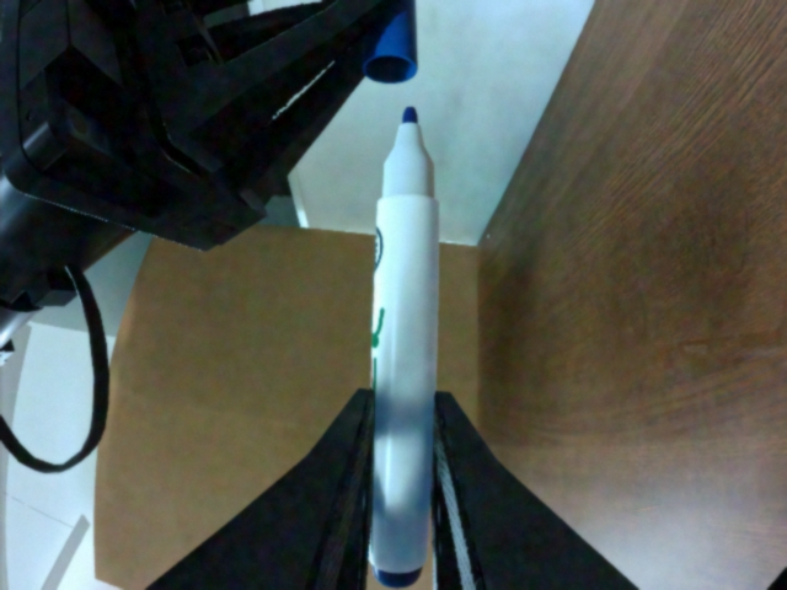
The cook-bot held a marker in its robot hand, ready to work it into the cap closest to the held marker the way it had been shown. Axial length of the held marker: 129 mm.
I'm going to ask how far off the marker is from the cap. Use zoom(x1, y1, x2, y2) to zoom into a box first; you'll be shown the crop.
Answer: zoom(320, 40, 510, 230)
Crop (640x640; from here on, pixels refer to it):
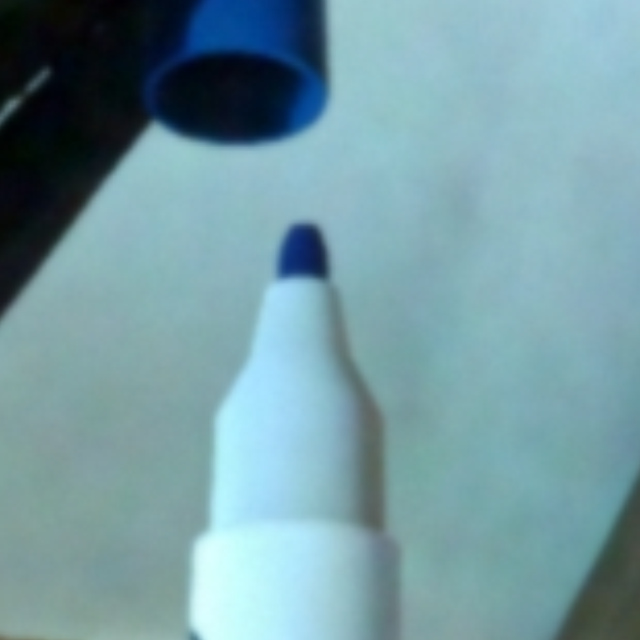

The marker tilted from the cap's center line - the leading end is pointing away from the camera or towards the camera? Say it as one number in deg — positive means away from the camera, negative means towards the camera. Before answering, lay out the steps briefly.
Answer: If it were straight, the marker would be seen about 61° from end-on
It's seen about 60° from end-on
Its tail end leans 61 - 60 = 1° towards the camera, so its leading end points away from the camera
Final answer: 1

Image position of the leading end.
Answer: x=303, y=223

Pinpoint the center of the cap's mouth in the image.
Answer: x=235, y=98

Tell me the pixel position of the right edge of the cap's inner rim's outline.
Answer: x=317, y=99

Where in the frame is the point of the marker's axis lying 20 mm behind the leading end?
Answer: x=299, y=452

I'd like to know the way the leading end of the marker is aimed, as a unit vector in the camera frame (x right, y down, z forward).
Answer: [0.03, -1.00, 0.05]

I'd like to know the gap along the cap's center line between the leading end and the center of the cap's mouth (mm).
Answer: 11.4

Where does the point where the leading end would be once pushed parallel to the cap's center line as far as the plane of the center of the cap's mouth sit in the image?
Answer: x=303, y=108
